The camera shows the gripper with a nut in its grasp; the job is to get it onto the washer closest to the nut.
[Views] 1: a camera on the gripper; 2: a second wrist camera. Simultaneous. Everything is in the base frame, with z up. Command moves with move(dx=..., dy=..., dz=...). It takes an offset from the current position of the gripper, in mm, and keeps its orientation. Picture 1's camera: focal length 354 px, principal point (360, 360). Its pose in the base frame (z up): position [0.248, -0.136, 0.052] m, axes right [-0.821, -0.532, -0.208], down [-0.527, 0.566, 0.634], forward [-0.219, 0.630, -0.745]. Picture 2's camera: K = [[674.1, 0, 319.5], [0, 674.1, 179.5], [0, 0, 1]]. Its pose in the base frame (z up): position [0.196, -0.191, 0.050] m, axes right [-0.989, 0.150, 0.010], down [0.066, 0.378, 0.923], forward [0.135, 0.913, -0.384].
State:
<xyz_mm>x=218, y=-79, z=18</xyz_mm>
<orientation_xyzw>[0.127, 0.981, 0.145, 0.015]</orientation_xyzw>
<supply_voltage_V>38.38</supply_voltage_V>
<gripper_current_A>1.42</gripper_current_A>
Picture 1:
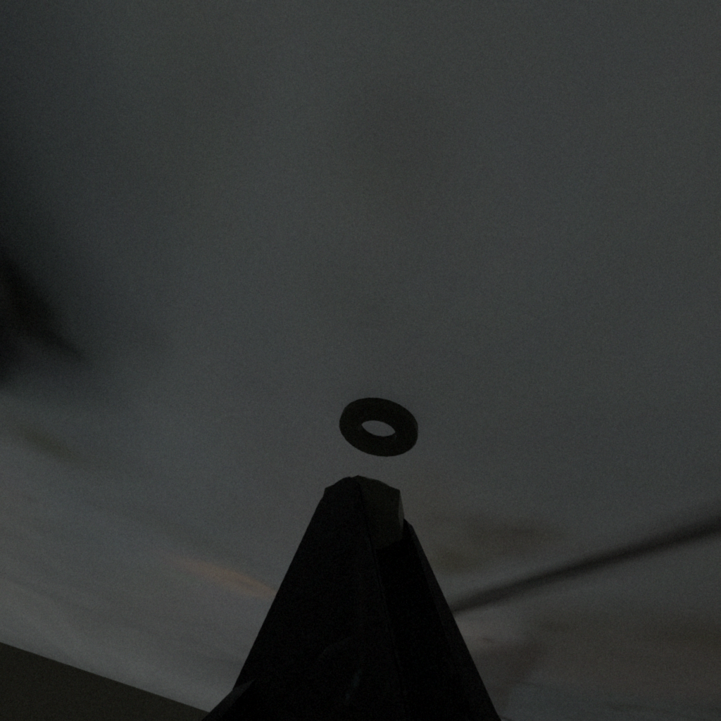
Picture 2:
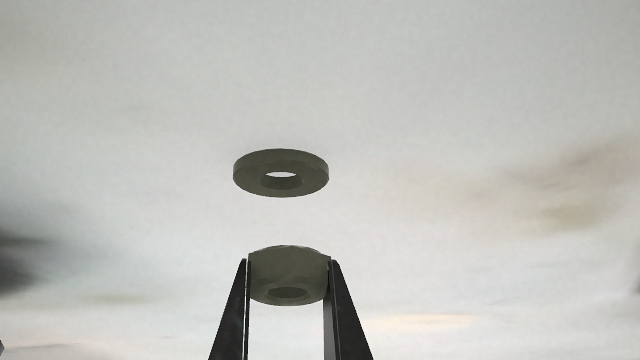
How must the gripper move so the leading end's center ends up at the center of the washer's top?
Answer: move(dx=1, dy=-1, dz=-14)
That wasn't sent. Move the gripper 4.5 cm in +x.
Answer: move(dx=45, dy=0, dz=0)
